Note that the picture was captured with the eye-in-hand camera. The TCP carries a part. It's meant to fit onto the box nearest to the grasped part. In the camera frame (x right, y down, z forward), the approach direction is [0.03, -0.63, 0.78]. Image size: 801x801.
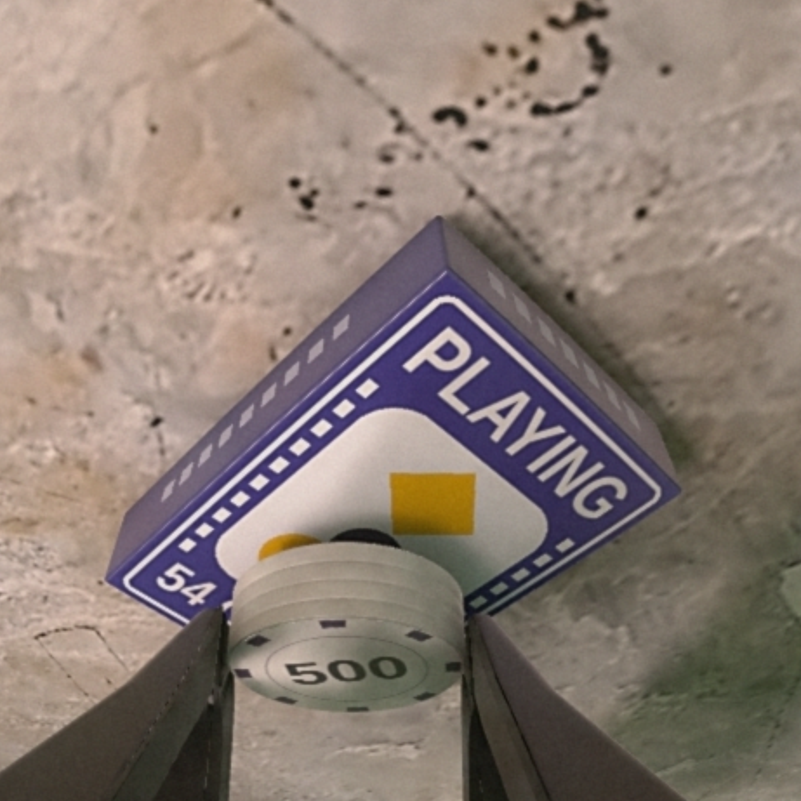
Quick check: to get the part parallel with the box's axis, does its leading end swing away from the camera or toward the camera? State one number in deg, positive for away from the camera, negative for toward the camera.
13

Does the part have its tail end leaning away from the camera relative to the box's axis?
Yes

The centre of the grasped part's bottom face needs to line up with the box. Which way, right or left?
Right

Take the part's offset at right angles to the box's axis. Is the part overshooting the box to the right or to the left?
left

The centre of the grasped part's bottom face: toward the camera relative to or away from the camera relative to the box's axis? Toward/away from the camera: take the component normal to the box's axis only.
Away

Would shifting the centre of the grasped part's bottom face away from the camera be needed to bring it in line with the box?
No
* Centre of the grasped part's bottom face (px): (347, 601)
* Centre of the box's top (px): (379, 543)
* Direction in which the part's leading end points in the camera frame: [0.02, -0.78, 0.62]
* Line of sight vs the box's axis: 45°
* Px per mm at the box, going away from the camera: 4.0
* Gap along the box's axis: 7.3 mm
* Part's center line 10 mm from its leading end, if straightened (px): (345, 646)
